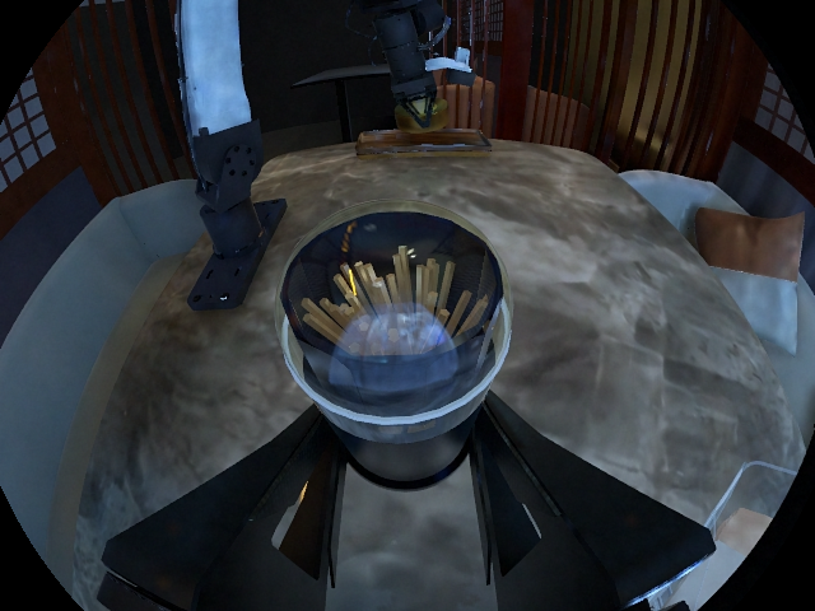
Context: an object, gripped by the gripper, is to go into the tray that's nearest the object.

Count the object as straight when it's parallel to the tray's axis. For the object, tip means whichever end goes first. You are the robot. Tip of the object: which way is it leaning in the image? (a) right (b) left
a

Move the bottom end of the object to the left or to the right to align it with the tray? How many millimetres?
Hard to tell from this view: somewhere between 8.0 mm left and 2.0 mm right. I'd look again from closer, or from another side.

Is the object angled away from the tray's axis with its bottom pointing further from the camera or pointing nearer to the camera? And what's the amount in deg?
11° further
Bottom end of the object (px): (423, 121)
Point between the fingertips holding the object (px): (425, 122)
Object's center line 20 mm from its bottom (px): (422, 112)

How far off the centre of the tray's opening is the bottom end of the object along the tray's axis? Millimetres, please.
Hard to tell at this size: roughly 21 to 84 mm. A closer look would help.
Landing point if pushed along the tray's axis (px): (423, 135)
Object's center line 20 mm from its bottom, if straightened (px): (423, 111)
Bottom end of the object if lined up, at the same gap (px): (422, 122)
